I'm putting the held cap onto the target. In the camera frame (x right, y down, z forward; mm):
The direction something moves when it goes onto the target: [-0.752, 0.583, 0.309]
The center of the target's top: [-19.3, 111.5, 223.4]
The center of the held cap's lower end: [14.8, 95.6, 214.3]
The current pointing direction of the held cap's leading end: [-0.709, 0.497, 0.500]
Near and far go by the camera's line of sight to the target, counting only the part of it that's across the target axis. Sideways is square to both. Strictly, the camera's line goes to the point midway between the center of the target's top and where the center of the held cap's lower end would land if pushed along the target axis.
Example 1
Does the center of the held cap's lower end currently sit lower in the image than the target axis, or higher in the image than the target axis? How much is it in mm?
Lower, 6.6 mm
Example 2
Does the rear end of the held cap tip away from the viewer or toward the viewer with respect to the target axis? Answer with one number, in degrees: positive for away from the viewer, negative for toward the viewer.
-10
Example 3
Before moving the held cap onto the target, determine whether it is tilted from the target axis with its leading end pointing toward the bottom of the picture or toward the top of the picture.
Up
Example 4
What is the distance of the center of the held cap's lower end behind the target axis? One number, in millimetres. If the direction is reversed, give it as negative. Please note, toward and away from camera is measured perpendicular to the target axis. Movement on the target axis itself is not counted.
5.7
